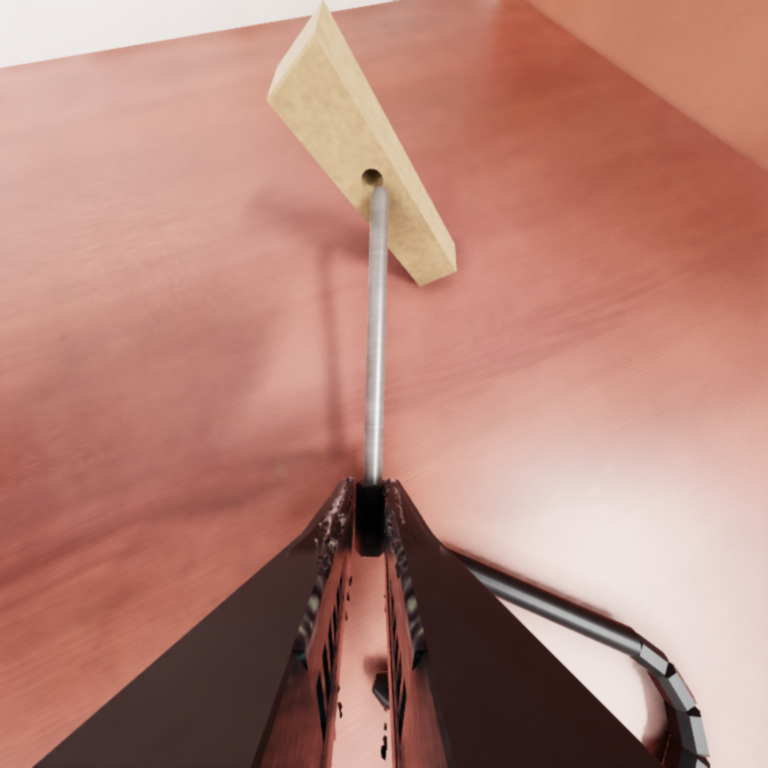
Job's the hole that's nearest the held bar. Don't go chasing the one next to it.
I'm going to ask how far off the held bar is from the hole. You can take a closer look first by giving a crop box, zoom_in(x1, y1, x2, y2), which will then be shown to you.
zoom_in(320, 140, 460, 280)
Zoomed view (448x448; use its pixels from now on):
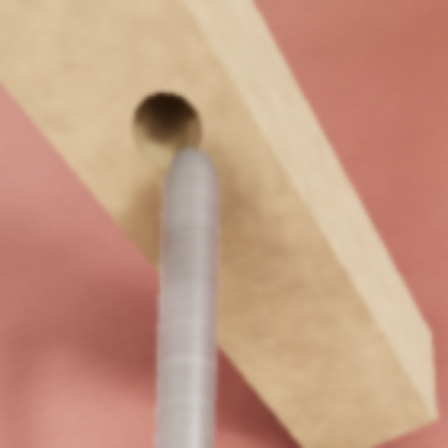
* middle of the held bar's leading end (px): (192, 163)
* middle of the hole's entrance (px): (167, 131)
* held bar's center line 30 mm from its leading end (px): (186, 405)
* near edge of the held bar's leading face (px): (194, 143)
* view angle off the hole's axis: 32.7°
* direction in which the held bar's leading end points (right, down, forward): [0.02, -1.00, 0.06]
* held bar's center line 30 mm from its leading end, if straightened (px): (179, 354)
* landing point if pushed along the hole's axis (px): (193, 146)
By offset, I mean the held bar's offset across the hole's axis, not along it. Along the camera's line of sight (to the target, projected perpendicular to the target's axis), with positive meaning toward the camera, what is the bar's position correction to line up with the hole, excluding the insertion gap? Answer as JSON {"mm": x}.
{"mm": 1}
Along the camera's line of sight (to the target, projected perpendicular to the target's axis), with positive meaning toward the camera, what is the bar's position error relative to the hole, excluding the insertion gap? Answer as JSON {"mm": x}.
{"mm": -1}
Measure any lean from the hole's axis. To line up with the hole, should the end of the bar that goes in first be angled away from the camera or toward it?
away
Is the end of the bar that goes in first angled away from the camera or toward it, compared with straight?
toward
